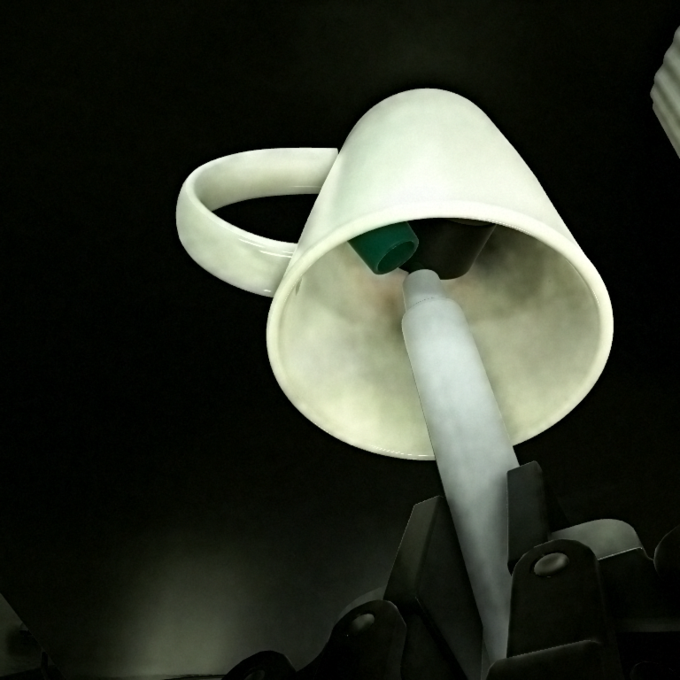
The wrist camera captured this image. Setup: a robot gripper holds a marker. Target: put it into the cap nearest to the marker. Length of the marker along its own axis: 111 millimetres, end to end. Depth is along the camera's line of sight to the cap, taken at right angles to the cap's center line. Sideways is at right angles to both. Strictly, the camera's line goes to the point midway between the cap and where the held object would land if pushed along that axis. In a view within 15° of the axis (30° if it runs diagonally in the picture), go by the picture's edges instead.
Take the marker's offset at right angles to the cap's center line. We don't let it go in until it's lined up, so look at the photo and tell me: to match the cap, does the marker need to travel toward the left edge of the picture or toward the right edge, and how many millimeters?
Toward the left edge, 3 mm

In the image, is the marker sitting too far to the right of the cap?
Yes

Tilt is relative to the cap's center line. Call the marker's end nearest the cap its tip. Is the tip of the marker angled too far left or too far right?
Too far right

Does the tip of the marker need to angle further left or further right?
Further left

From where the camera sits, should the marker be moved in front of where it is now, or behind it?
in front

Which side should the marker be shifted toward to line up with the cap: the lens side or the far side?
the lens side

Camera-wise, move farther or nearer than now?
Nearer

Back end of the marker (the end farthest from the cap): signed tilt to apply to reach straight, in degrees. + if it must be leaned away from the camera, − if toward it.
24.9°
